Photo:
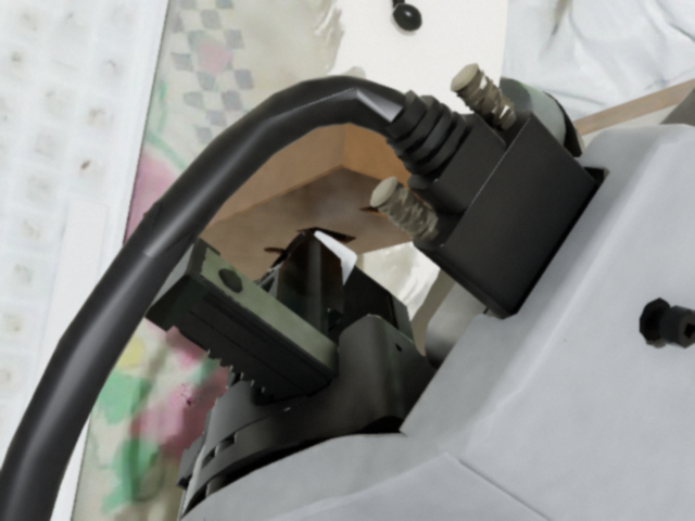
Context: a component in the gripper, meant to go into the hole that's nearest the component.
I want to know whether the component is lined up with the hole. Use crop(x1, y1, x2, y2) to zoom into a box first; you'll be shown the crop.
crop(240, 150, 400, 310)
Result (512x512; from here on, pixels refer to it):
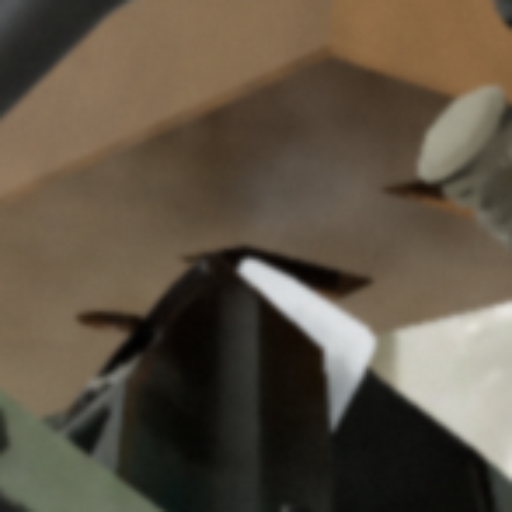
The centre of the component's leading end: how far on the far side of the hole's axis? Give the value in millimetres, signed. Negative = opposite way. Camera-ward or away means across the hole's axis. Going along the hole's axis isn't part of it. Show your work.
Leading end at (322, 293), hole at (284, 272)
Gap along the axis ≈ 4.3 mm
Pushed straight in, it lands at (326, 252)
Its miss has a component of 23.0 px towards the camera
Scale that way ≈ 2.58 px/mm
Offset = 23.0 / 2.58 = 8.9 mm
So: -8.9
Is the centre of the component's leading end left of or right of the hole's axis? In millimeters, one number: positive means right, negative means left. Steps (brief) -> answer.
Leading end at (322, 293), hole at (284, 272)
Gap along the axis ≈ 4.3 mm
Pushed straight in, it lands at (326, 252)
Its miss has a component of 39.5 px right
Scale that way ≈ 9.75 px/mm
Offset = 39.5 / 9.75 = 4.1 mm
So: 4.1
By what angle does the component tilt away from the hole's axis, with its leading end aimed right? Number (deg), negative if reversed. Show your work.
Leading end at (322, 293)
10 mm back along its center line: (280, 381)
If it were straight, that would be at (312, 390)
The difference has a component of 33.2 px left
At about 10.12 px/mm, that's 33.2 / 10.12 = 3.3 mm
Its back end leans asin(3.3 / 10) = 19° that way, so its leading end points right
So: 19
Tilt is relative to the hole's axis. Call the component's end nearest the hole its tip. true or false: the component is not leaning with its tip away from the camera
false
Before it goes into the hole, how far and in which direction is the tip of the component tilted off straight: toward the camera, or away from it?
3° away from the camera
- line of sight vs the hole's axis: 75°
